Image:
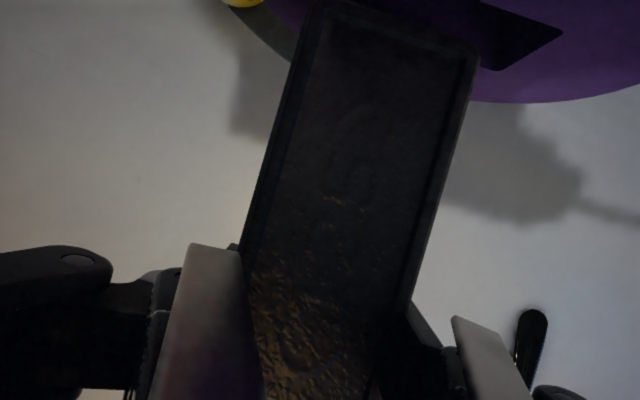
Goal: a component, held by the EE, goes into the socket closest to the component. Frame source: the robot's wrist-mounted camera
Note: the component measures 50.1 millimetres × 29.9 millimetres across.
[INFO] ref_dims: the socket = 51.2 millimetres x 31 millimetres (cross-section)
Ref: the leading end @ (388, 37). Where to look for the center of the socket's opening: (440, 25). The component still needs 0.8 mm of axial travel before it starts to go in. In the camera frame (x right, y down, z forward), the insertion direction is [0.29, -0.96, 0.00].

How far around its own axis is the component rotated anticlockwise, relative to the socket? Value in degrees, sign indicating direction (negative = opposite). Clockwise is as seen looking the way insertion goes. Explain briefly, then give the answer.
Across its leading end, its midline runs from (315, 12) to (458, 60)
Matched to the socket, that would run from (315, 13) to (459, 59)
So it's rolled about 1° clockwise
Answer: -1
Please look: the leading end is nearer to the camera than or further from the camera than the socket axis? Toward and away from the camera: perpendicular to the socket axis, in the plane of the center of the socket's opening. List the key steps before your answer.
Leading end at (388, 37), socket at (440, 25)
Gap along the axis ≈ 0.8 mm
Pushed straight in, it lands at (389, 34)
Its miss has a component of 21.4 px further from the camera
Scale that way ≈ 1.69 px/mm
Offset = 21.4 / 1.69 = 12.7 mm
Answer: Further
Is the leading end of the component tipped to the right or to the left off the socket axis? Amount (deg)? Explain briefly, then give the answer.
Leading end at (388, 37)
50 mm back along its center line: (342, 193)
If it were straight, that would be at (340, 192)
The difference has a component of 2.3 px to the right
At about 3.25 px/mm, that's 2.3 / 3.25 = 0.7 mm
Its rear end leans asin(0.7 / 50) = 1° that way, so its leading end points to the left
Answer: Left, 1 degree
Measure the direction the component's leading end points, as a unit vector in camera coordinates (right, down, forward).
[0.28, -0.96, 0.00]
